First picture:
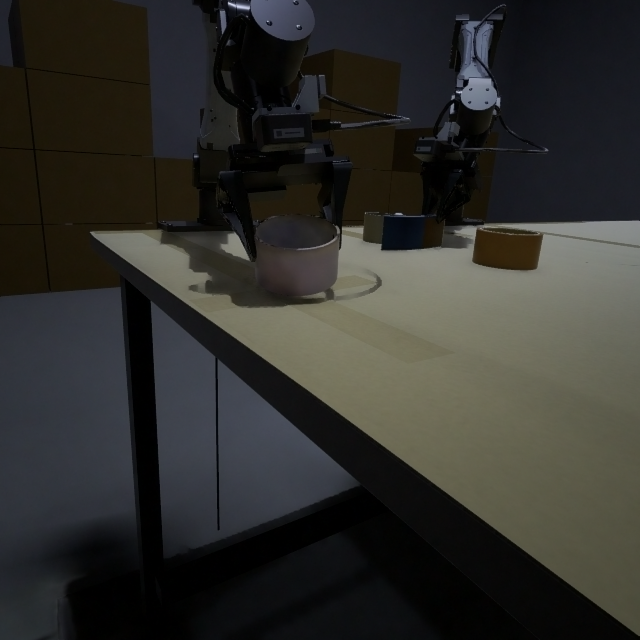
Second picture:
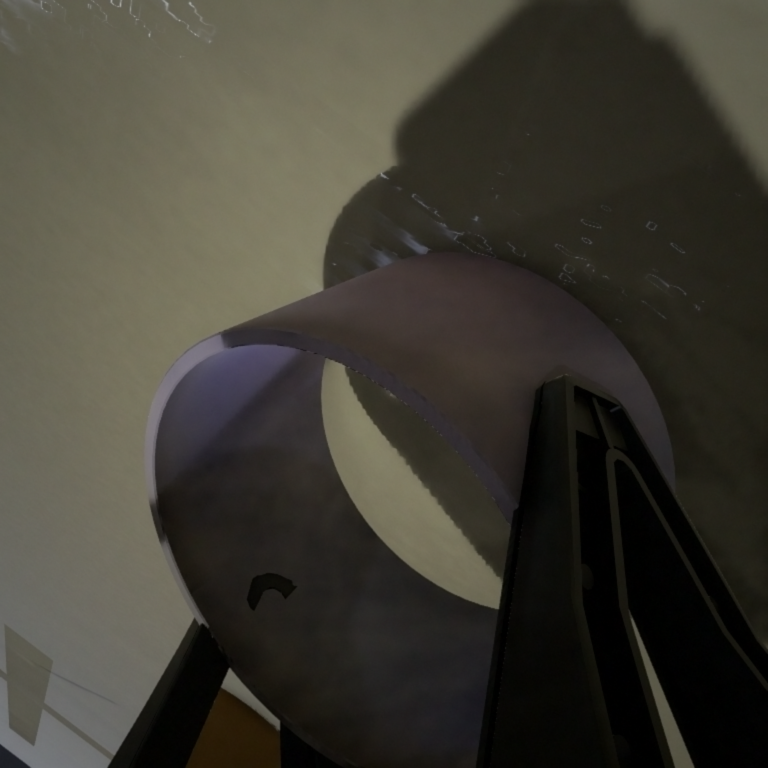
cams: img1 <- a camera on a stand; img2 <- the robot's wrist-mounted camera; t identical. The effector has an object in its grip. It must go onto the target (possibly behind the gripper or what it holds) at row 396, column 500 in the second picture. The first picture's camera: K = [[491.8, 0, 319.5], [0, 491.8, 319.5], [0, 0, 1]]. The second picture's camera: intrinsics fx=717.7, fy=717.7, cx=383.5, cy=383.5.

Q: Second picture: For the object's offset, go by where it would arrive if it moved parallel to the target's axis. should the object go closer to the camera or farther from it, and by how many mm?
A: closer to the camera, 2 mm
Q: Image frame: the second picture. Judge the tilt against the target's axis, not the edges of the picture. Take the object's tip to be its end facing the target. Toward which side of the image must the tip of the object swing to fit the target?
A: Left
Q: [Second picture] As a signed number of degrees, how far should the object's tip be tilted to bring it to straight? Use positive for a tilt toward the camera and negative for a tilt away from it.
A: +13°
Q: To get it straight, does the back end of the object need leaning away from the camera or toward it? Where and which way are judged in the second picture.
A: Away from the camera
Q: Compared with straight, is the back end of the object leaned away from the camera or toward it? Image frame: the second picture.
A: Toward the camera
